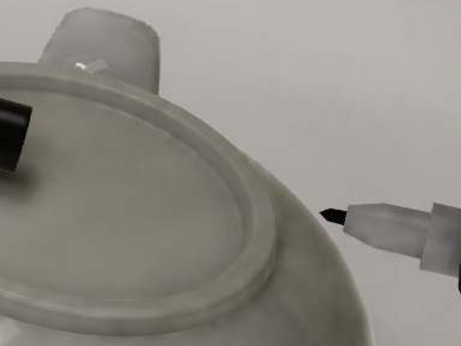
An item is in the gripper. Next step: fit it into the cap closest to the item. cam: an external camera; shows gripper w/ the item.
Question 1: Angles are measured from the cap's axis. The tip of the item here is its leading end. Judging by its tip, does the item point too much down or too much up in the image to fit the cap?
down
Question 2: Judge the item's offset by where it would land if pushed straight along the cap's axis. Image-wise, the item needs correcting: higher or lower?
Lower
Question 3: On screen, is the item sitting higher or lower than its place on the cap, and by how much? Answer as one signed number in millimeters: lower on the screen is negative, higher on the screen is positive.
+1.1 mm
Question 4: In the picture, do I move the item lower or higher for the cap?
Move it lower in the picture.
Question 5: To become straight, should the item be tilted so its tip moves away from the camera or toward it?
It should be tilted so its tip moves toward the camera.
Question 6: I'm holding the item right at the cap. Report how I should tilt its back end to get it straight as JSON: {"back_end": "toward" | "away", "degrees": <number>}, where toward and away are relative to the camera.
{"back_end": "away", "degrees": 2.8}
